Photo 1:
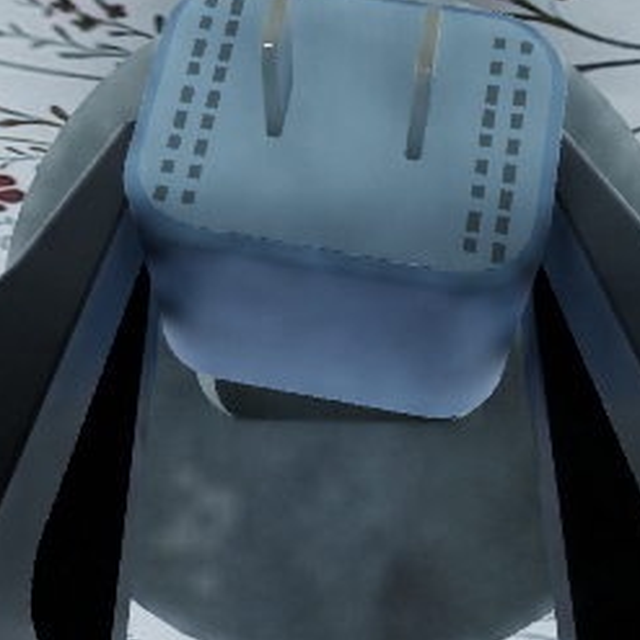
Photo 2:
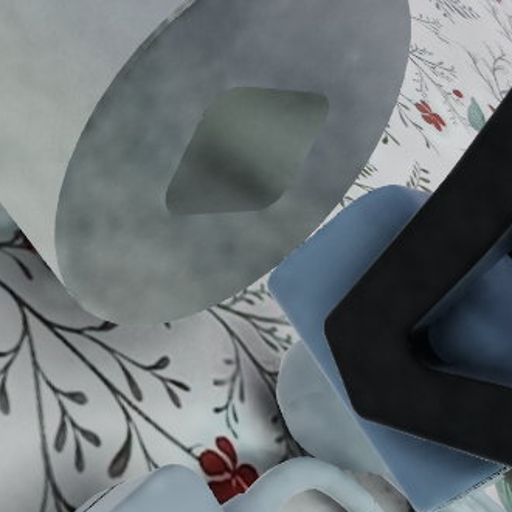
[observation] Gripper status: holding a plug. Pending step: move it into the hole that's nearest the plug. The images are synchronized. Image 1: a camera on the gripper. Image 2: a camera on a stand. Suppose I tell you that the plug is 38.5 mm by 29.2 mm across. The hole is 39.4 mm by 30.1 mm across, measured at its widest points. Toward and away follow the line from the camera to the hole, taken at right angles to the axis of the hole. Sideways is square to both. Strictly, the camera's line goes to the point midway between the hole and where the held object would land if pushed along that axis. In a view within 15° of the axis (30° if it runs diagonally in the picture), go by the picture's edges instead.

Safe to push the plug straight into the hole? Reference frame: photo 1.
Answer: Not yet. Tilt the plug's back end 14° toward the bottom of the picture, pivoting on its leading end. Turn it 10° anticlockwise, as seen from its back end. Then guide it straight in.
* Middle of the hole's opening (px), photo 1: (344, 306)
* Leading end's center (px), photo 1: (342, 280)
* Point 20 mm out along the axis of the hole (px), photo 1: (345, 287)
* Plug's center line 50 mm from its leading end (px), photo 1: (350, 56)
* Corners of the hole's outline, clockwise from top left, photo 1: (200, 194), (490, 197), (495, 423), (193, 419)
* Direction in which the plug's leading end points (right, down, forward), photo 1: [0.02, 0.49, 0.87]
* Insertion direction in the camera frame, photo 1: [0.04, 0.25, 0.97]
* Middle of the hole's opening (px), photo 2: (250, 153)
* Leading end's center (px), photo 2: (360, 238)
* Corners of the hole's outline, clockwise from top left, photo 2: (217, 83), (340, 94), (277, 209), (153, 216)
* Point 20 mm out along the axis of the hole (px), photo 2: (325, 213)
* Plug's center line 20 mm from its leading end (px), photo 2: (440, 339)
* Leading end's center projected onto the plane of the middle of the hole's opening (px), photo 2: (252, 152)
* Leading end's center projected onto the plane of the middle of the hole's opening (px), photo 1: (341, 308)

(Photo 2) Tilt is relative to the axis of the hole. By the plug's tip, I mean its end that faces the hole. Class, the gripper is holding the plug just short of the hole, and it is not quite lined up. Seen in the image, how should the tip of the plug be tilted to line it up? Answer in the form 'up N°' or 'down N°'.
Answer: down 13°

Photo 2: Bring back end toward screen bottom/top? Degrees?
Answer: Toward screen top, 13°
